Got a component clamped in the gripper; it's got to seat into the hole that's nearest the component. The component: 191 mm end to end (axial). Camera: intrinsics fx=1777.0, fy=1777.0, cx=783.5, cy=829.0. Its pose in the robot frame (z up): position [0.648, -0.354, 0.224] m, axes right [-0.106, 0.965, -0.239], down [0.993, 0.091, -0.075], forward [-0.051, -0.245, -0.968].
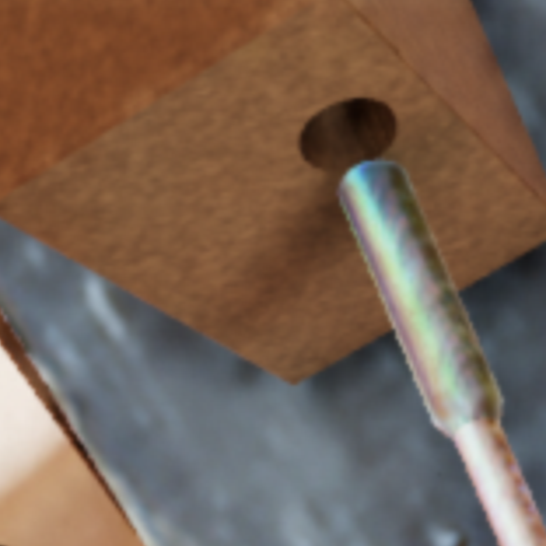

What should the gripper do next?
Shift the component 7 mm nearer to the camera. Then guide it straight in.

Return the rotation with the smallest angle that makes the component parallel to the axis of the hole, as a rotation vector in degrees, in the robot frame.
[0, -1, 0]

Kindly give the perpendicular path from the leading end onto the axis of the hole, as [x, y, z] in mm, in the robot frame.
[-0.7, 1.2, 6.7]

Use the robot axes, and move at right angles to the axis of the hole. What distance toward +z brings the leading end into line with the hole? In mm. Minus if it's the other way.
+7

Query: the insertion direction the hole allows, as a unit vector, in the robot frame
[-0.87, -0.50, 0.00]

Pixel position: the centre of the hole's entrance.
(348, 135)

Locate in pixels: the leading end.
(371, 180)

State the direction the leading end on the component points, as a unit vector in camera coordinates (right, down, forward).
[-0.39, -0.91, 0.15]

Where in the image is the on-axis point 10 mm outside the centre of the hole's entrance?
(379, 208)

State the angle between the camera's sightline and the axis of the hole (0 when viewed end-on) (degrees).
56.0 degrees

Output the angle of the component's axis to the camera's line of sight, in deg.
58.1 degrees

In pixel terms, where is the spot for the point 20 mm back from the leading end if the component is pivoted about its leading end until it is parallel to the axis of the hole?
(430, 324)

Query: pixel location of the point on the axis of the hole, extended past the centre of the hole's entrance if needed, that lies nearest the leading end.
(354, 149)

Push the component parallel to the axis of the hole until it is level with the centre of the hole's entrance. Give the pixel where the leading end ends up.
(365, 166)
